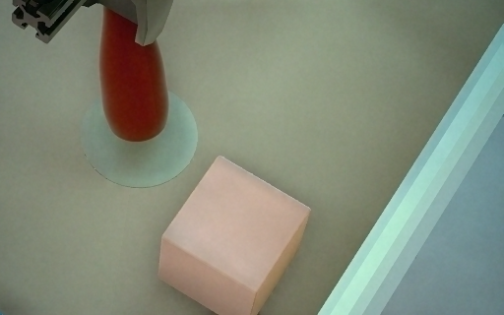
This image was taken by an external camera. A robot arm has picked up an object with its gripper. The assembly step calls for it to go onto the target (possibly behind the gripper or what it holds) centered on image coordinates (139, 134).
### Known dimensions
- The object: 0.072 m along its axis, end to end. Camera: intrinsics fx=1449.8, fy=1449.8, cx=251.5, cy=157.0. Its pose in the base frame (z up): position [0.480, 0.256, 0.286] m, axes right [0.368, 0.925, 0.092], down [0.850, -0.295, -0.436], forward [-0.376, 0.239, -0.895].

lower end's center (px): x=138, y=121
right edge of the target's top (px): x=198, y=136
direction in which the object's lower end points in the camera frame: [0.02, 0.65, 0.76]
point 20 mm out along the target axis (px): x=141, y=101
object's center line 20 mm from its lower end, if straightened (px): x=139, y=87
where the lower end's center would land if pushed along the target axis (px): x=137, y=133
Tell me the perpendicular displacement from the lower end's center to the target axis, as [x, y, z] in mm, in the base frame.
[0.3, 0.5, 0.0]
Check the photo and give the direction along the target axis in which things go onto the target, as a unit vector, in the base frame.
[0.00, 0.00, -1.00]
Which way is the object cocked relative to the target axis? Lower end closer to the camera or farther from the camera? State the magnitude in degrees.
15° closer
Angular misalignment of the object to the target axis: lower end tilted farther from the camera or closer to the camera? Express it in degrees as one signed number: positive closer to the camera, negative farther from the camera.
15
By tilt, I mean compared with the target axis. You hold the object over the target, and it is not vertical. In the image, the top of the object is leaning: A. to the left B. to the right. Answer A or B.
A
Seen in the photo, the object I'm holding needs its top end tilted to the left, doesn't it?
No
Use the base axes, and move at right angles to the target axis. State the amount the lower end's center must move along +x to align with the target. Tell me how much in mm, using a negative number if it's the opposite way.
0
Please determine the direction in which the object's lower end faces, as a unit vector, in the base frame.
[0.28, 0.01, -0.96]
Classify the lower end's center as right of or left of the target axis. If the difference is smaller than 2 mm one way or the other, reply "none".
none
